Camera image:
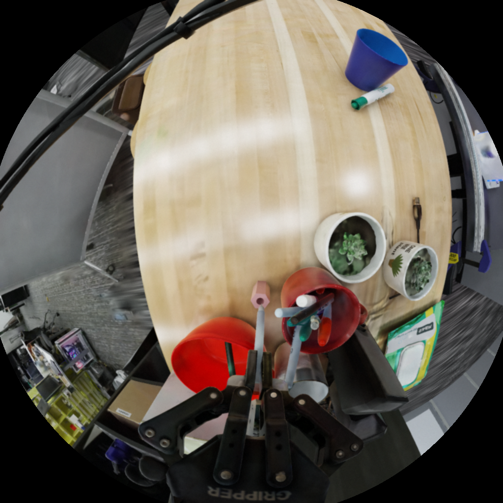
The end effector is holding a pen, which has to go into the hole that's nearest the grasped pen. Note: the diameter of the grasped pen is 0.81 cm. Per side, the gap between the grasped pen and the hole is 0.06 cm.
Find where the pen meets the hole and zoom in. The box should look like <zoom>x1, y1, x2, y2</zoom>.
<zoom>220, 260, 320, 360</zoom>
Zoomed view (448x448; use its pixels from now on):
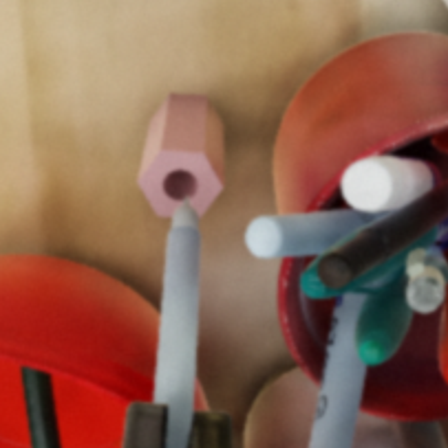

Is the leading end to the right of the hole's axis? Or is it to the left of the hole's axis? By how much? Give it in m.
0.0020 m right

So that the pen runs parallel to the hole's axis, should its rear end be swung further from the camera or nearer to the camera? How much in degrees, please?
18° nearer

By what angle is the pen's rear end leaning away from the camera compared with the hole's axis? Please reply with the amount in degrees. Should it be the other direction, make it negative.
+18

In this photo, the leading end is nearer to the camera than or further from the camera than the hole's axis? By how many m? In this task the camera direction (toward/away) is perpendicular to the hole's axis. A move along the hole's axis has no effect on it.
0.0021 m nearer

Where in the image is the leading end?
(187, 196)

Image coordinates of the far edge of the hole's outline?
(179, 200)

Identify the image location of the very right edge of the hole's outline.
(198, 187)

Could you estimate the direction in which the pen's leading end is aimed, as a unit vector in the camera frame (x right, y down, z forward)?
[0.08, -0.48, 0.87]

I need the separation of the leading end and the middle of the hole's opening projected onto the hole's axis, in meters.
0.0099

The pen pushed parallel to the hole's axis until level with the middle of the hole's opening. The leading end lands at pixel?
(188, 179)

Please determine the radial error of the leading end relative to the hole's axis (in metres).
0.0028
